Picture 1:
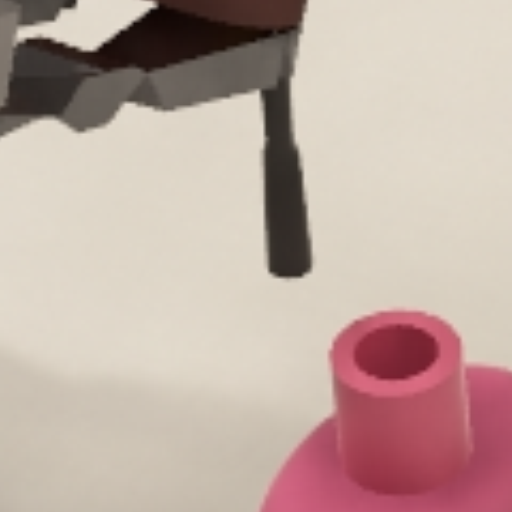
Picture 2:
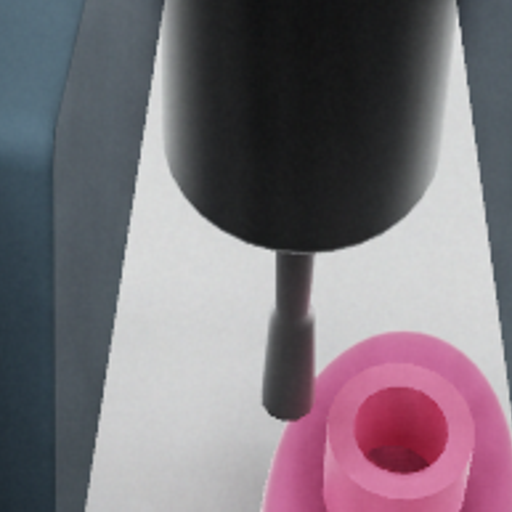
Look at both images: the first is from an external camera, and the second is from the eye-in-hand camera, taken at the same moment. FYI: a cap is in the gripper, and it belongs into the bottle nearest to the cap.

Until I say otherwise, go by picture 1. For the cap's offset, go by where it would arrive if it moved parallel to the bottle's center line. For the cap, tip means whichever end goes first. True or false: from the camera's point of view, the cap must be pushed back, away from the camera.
False

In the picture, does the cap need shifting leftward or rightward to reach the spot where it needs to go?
It needs shifting rightward.

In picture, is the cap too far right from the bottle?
No

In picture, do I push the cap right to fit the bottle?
Yes
